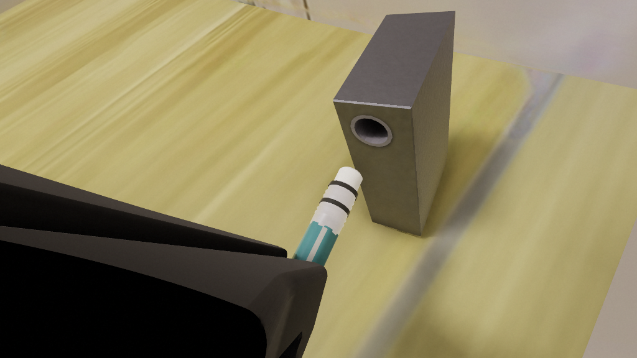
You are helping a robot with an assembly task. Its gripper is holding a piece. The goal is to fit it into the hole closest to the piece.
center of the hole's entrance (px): (370, 131)
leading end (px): (351, 172)
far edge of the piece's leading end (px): (349, 177)
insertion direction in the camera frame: [0.44, -0.79, 0.43]
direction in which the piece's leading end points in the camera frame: [0.44, -0.81, 0.39]
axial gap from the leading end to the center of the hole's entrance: 14.9 mm
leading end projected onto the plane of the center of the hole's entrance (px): (372, 132)
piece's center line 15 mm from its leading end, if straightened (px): (327, 221)
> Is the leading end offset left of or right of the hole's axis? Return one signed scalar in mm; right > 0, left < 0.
+0.5
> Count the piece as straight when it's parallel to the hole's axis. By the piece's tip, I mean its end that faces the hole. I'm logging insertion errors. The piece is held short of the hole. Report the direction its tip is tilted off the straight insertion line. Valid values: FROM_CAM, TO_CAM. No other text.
TO_CAM
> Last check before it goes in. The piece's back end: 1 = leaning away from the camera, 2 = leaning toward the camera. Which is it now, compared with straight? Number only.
1
